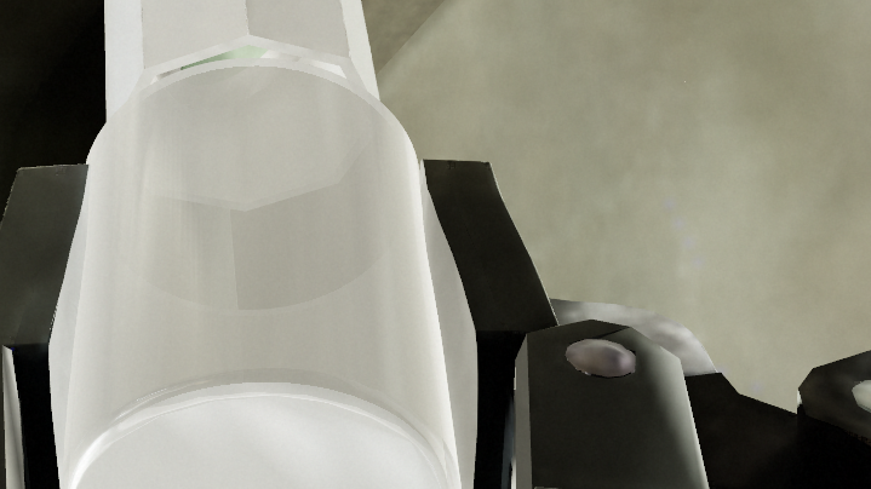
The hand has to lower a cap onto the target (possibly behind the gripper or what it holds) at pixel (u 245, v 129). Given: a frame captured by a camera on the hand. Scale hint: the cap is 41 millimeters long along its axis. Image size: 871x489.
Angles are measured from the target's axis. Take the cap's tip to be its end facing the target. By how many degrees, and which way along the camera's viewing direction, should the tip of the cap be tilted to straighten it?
13° toward the camera

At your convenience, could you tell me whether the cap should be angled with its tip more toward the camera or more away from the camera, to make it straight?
Toward

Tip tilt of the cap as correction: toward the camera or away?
As correction, the tip should be tilted 13° toward the camera.

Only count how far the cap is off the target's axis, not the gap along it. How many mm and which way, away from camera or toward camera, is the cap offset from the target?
1.7 mm away from the camera.

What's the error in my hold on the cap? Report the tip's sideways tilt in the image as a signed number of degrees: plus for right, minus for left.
3°

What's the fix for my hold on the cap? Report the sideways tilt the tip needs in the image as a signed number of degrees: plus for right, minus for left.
-3°
